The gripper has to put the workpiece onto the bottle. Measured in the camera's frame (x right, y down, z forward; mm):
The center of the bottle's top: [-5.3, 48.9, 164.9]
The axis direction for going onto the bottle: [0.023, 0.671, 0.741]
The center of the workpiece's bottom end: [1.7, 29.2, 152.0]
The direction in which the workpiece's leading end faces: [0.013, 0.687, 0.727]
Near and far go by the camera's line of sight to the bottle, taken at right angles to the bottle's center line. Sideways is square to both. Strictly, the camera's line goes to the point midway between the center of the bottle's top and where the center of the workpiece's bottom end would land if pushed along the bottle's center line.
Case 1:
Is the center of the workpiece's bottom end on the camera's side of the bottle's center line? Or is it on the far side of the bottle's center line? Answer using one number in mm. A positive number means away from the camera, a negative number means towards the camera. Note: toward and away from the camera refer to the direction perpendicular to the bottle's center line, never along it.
5.5
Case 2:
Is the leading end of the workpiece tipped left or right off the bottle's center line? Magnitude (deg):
Left, 1°
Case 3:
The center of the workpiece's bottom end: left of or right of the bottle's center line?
Right
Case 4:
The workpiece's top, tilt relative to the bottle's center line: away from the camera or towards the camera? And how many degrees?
Away, 1°
